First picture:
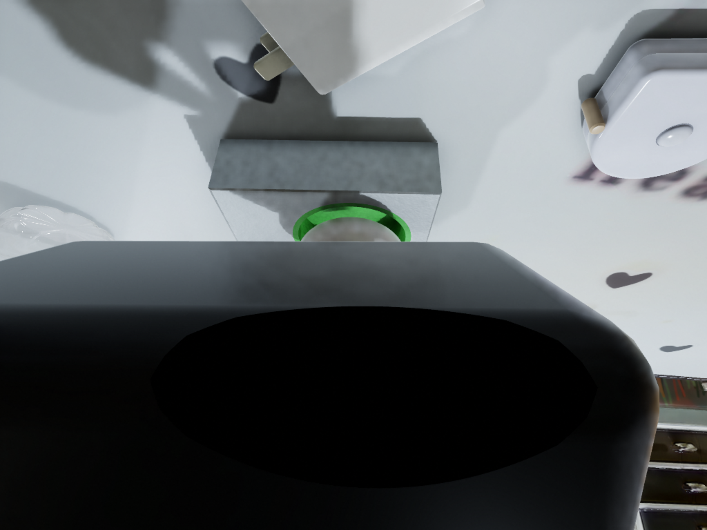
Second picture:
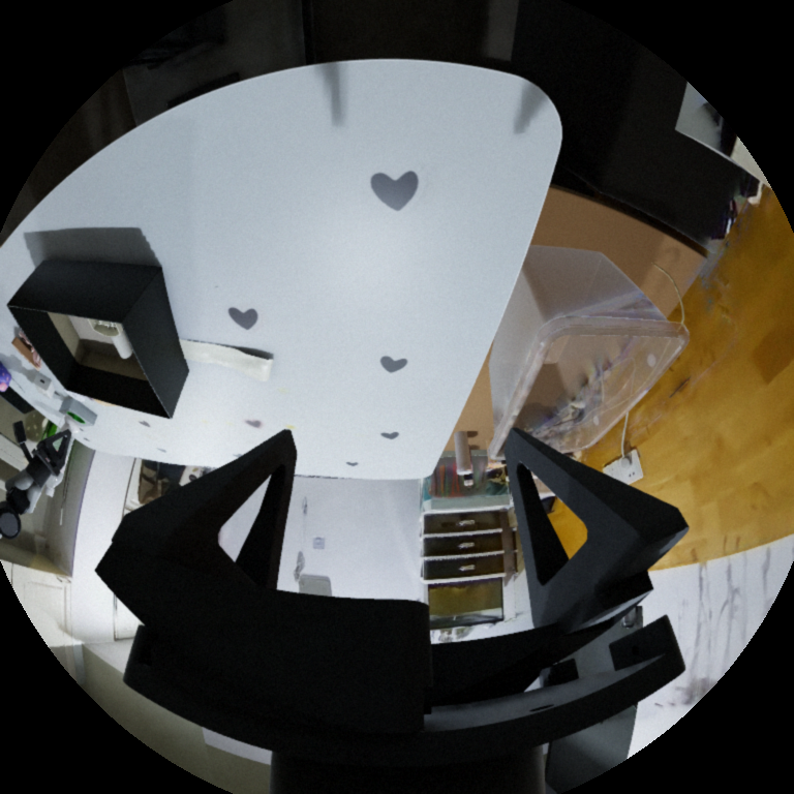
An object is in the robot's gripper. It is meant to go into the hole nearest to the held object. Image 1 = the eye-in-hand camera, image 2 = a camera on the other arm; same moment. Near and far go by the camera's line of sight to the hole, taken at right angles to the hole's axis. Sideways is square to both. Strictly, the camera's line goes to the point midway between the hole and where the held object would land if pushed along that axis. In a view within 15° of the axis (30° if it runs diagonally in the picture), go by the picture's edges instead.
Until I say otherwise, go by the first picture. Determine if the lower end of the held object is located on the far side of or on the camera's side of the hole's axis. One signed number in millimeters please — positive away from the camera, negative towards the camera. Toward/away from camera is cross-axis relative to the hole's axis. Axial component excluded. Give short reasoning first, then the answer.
The first picture: leading end at (351, 260), hole at (351, 238)
The second picture: leading end at (73, 422), hole at (76, 417)
Let g be the gap along the axis, d the offset away from the first picture's camera, and s the offset to the right in the first picture
s ≈ 0.2 mm
In the first picture it looks 10.0 mm out along the axis: 0.85 g + 0.52 d = 10.0
In the second picture it looks -2.9 mm across the axis (down is positive): 0.94 d + 0.33 s = -2.9
Solving: g = 13.7 mm, d = -3.2 mm
=> -3.2

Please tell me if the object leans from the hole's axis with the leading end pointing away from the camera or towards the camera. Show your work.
If it were straight, the object would be seen about 62° from end-on
It's seen about 43° from end-on
Its tail end leans 62 - 43 = 19° towards the camera, so its leading end points away from the camera
=> Away

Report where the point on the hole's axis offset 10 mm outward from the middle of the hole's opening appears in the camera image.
(351, 256)

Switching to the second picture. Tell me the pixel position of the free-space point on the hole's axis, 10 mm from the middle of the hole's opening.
(74, 421)

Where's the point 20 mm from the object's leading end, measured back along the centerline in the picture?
(68, 428)

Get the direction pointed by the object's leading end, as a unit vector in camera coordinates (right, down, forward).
[0.03, -0.63, 0.77]

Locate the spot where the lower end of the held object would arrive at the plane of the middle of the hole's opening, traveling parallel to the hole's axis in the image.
(75, 417)

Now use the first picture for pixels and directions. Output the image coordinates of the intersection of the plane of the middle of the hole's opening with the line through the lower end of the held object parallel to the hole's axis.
(352, 234)

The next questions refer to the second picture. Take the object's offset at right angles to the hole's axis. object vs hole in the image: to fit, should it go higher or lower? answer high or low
low
